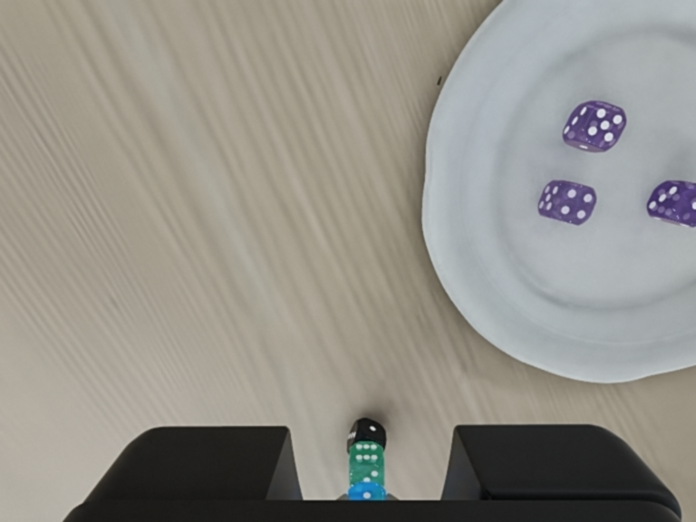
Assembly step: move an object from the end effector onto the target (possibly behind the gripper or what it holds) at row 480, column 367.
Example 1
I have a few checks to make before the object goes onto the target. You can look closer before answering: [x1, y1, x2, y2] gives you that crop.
[330, 422, 430, 522]
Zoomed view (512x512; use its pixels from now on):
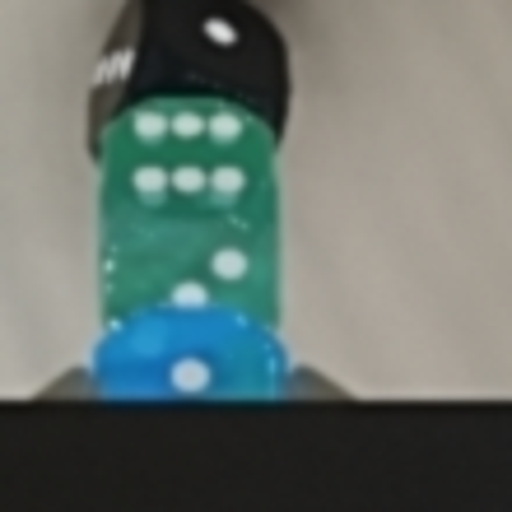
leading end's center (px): [189, 376]
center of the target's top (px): [191, 297]
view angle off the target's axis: 43 degrees
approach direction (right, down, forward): [0.03, -0.23, 0.97]

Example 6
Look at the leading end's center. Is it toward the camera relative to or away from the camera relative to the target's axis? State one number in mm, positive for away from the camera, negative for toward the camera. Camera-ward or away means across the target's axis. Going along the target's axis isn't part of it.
1.8

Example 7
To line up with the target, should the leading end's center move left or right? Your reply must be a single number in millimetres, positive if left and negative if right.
-0.3
